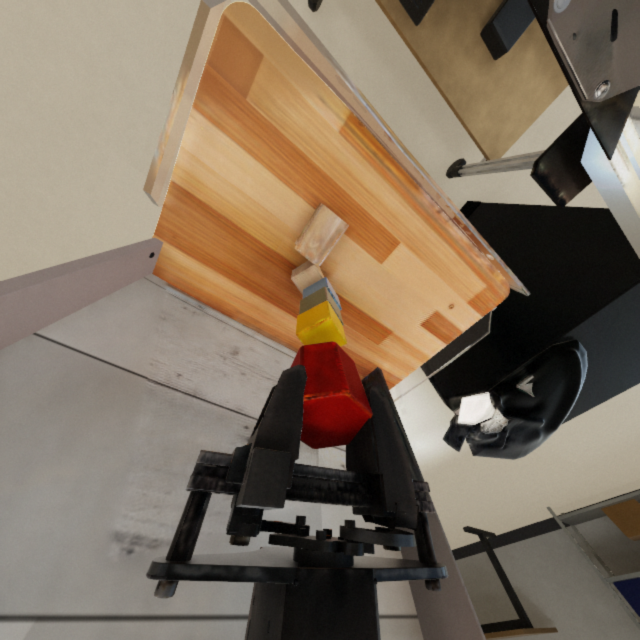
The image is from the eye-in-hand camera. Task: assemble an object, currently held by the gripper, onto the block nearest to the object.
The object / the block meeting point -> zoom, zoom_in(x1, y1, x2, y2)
zoom_in(240, 310, 410, 480)
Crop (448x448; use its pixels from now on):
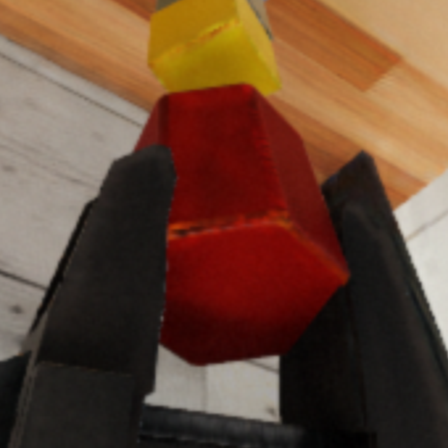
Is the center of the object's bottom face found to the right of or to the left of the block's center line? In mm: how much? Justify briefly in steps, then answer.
Leading end at (215, 150), block at (216, 78)
Gap along the axis ≈ 26.2 mm
Pushed straight on, it lands at (209, 85)
Its miss has a component of 6.8 px left
Scale that way ≈ 3.52 px/mm
Offset = 6.8 / 3.52 = 1.9 mm
So: Left, 1.9 mm
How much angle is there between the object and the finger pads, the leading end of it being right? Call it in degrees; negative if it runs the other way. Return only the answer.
1
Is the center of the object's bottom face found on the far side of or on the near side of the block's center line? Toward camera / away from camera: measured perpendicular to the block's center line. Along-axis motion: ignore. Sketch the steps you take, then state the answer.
Leading end at (215, 150), block at (216, 78)
Gap along the axis ≈ 26.2 mm
Pushed straight on, it lands at (209, 85)
Its miss has a component of 5.8 px to the far side
Scale that way ≈ 2.83 px/mm
Offset = 5.8 / 2.83 = 2.0 mm
So: Far side
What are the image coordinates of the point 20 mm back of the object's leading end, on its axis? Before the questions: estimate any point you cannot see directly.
(223, 212)
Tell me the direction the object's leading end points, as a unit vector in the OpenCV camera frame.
[-0.08, -0.46, 0.88]
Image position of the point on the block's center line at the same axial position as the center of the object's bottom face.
(222, 143)
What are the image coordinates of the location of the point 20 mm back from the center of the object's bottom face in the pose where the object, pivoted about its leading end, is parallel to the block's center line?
(220, 216)
